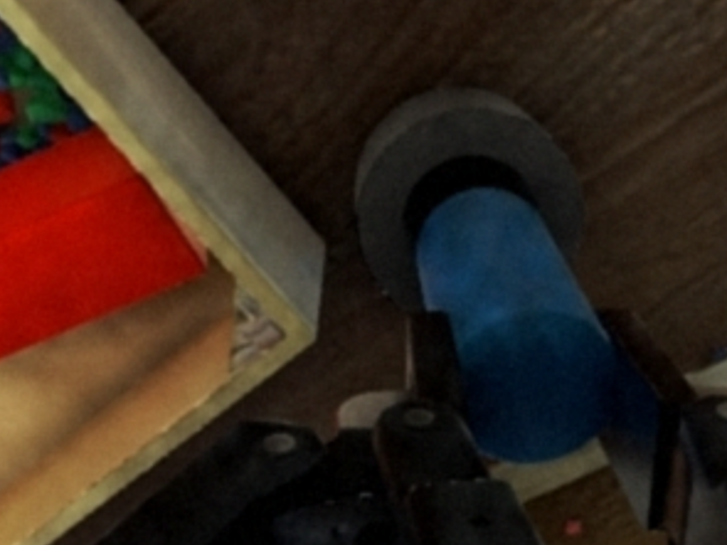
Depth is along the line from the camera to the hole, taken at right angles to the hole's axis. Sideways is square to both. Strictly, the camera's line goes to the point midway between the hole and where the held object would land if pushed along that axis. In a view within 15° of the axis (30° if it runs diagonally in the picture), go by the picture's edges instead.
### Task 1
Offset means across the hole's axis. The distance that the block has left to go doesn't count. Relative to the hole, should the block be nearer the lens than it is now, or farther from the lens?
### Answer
Nearer

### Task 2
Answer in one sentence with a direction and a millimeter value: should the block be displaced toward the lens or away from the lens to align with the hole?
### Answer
It should be displaced 6 mm toward the lens.

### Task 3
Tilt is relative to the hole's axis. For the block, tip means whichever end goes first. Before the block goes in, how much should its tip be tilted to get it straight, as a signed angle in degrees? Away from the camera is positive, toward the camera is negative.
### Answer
+5°
